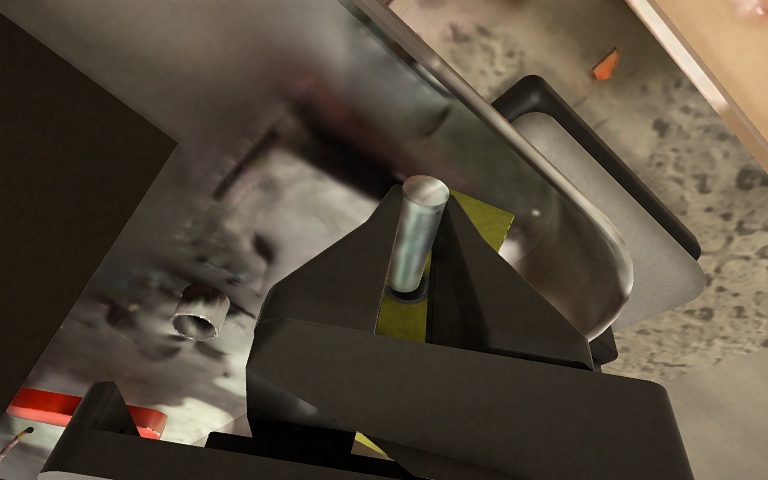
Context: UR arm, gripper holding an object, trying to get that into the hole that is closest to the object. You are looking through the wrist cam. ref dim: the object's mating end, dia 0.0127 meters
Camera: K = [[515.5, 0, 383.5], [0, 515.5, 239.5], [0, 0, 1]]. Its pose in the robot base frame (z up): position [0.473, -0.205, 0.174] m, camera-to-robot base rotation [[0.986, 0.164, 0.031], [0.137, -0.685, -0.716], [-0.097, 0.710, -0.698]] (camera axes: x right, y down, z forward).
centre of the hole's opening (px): (406, 283)
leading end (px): (402, 279)
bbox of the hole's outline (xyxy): [386, 268, 426, 300]
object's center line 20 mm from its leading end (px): (413, 239)
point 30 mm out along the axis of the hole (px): (422, 222)
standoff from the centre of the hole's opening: 2.0 mm
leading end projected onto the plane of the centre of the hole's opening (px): (401, 283)

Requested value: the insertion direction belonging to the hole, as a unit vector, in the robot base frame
[0.00, -1.00, 0.00]

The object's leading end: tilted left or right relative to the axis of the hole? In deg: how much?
0 deg

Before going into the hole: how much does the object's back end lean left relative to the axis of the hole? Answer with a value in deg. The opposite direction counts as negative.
0

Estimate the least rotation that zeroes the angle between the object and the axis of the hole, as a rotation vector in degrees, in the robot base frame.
[1, 0, 0]

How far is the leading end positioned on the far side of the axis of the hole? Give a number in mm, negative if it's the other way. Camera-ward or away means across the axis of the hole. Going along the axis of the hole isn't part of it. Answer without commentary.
-0.5

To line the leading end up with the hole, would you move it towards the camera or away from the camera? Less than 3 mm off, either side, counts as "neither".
neither

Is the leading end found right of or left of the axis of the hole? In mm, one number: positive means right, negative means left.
-1.7

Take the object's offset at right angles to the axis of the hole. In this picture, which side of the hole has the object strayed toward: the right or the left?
It has strayed toward the left.

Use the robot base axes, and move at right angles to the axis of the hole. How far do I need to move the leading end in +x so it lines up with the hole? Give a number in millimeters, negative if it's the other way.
1.8
